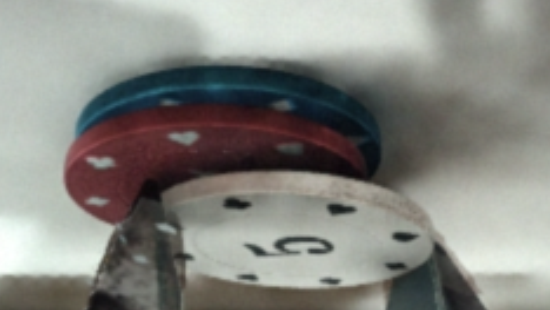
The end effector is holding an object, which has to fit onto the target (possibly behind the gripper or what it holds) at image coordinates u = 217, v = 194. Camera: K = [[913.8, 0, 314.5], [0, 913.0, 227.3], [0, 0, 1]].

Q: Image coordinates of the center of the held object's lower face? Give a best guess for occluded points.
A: [290, 227]

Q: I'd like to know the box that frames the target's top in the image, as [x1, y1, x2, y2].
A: [62, 126, 368, 245]

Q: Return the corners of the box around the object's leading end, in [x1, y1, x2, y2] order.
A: [145, 169, 434, 270]

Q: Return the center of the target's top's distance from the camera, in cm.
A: 11.9 cm

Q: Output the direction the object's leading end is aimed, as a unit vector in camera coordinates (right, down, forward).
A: [0.04, -0.94, 0.34]

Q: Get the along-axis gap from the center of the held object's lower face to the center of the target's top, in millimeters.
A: 2.0 mm

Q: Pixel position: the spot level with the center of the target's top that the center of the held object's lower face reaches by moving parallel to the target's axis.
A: [290, 213]

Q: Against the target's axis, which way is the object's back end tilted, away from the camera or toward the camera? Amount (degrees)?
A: Away, 1°

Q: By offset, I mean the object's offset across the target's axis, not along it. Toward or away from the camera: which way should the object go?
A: Toward the camera

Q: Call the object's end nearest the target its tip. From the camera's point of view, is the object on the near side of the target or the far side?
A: The far side.
